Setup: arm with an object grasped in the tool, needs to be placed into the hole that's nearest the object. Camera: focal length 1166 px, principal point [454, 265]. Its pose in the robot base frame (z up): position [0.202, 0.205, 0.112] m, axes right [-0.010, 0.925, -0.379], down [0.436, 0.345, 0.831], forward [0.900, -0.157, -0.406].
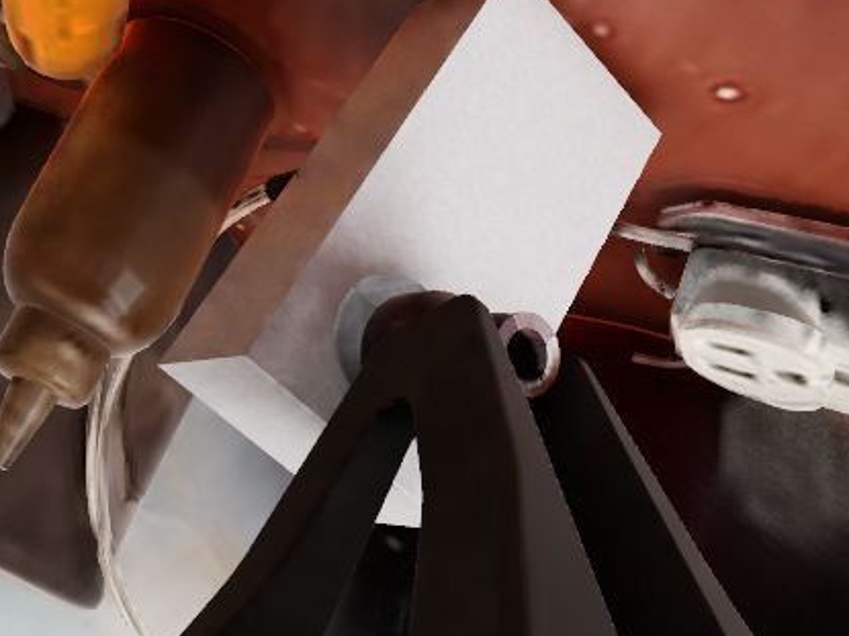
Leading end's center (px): [405, 354]
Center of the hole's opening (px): [395, 343]
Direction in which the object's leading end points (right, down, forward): [-0.62, 0.04, 0.79]
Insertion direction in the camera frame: [-0.60, 0.11, 0.79]
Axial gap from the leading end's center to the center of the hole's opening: 1.7 mm
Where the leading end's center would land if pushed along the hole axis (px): [398, 355]
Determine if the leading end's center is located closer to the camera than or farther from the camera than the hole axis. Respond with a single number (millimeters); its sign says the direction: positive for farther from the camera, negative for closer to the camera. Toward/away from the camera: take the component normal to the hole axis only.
+0.3
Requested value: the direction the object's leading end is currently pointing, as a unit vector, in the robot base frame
[0.73, -0.68, -0.05]
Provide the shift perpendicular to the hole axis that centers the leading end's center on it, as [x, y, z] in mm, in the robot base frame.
[-0.8, -0.9, -1.2]
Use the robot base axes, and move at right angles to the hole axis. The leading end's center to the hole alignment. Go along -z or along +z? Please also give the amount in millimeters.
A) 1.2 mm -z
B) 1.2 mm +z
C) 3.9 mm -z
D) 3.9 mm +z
A
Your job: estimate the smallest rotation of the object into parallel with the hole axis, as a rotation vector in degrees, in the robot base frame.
[-2, -2, 3]
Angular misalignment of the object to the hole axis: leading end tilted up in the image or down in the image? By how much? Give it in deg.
4° up
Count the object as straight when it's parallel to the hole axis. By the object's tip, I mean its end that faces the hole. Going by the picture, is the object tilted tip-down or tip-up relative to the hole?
tip-up
